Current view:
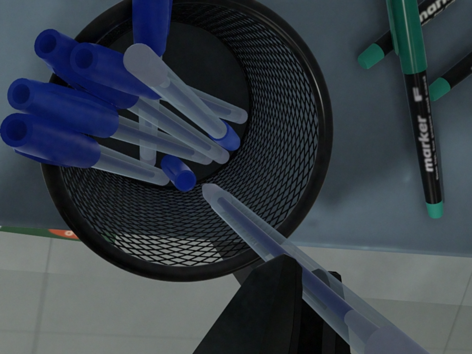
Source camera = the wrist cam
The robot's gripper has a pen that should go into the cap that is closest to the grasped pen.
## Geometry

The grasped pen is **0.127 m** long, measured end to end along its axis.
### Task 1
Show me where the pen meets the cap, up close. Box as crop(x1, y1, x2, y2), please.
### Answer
crop(140, 120, 240, 220)
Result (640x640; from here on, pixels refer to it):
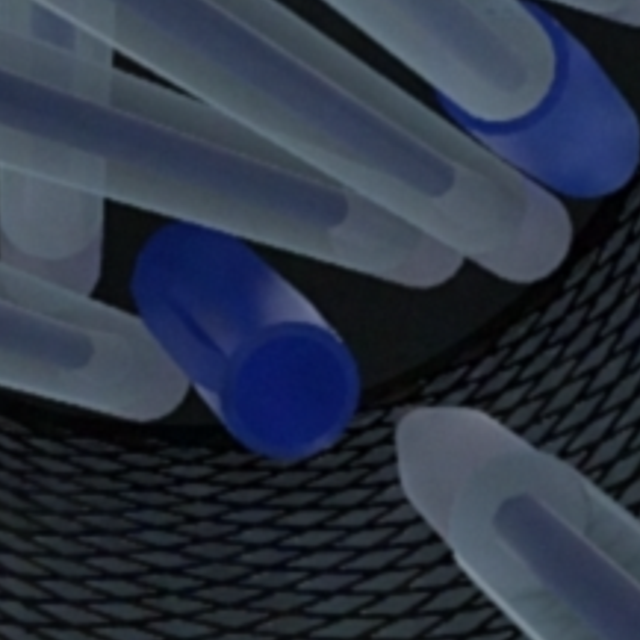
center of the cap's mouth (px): x=290, y=391
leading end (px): x=396, y=411
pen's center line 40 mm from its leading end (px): x=614, y=605
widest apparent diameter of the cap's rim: 115 px
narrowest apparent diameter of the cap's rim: 109 px
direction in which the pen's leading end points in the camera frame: [-0.31, -0.21, 0.93]
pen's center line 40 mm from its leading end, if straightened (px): x=593, y=626
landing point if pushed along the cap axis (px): x=304, y=311

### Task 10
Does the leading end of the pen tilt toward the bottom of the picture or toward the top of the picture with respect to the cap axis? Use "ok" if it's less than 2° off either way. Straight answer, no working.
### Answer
ok

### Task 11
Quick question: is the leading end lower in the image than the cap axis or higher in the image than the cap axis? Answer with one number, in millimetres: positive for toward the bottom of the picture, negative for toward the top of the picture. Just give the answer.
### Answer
-5.3

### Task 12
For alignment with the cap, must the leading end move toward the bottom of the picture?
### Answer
yes

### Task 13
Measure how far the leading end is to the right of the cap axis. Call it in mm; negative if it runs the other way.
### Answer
1.1

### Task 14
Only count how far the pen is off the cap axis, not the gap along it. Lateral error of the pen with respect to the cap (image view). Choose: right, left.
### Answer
Right

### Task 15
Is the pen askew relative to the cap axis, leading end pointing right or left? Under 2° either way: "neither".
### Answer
neither

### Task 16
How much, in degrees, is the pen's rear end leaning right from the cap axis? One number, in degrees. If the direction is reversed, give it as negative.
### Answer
1
